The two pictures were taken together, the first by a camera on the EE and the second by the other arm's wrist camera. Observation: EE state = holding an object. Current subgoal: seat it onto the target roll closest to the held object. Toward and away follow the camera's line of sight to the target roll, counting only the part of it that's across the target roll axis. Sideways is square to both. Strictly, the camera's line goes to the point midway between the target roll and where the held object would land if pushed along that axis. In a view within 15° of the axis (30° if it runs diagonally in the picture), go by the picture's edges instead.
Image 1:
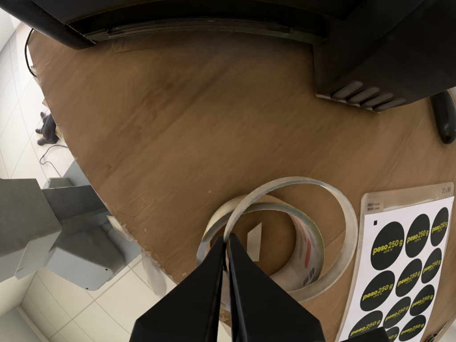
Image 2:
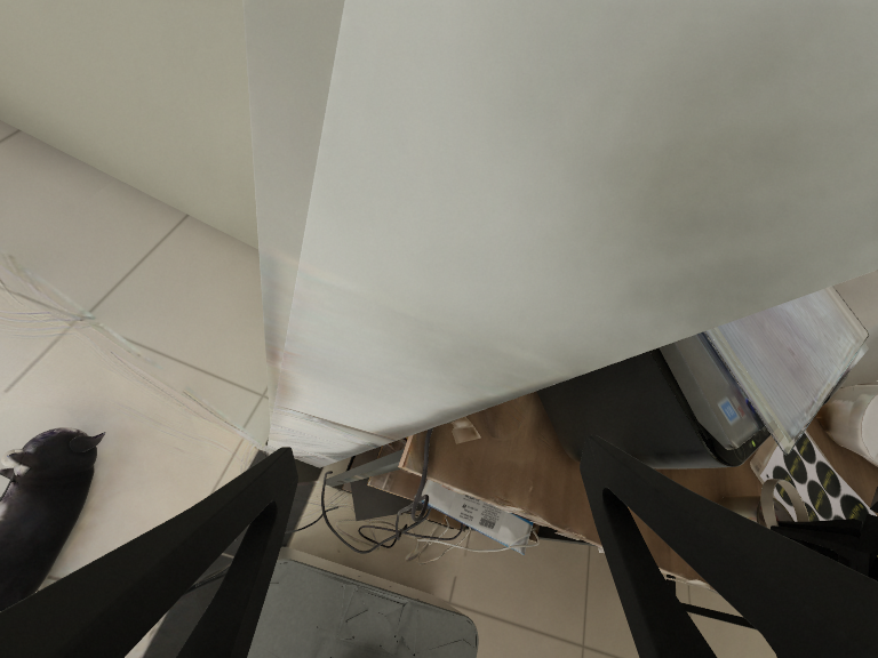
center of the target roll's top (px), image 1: (263, 267)
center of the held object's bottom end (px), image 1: (290, 243)
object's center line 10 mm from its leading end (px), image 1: (295, 250)
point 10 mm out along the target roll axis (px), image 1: (266, 274)
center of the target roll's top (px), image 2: (780, 533)
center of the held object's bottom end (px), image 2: (780, 513)
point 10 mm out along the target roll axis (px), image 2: (789, 534)
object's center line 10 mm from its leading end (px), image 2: (789, 514)
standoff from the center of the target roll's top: 5.0 mm
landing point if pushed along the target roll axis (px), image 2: (775, 513)
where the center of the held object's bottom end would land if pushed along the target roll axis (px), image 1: (288, 241)
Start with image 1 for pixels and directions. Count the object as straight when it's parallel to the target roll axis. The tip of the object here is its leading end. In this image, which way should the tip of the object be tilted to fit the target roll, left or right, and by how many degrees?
Left, 3 degrees
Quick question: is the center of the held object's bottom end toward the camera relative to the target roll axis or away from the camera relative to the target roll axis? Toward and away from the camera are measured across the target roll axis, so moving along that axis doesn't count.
toward
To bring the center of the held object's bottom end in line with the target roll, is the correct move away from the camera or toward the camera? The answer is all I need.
away
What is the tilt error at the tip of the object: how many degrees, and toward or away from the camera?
5° toward the camera
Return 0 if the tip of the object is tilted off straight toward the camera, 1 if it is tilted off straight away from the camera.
0
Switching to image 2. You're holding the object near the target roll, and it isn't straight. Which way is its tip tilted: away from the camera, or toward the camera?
toward
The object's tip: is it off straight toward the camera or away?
Toward, by 3°.
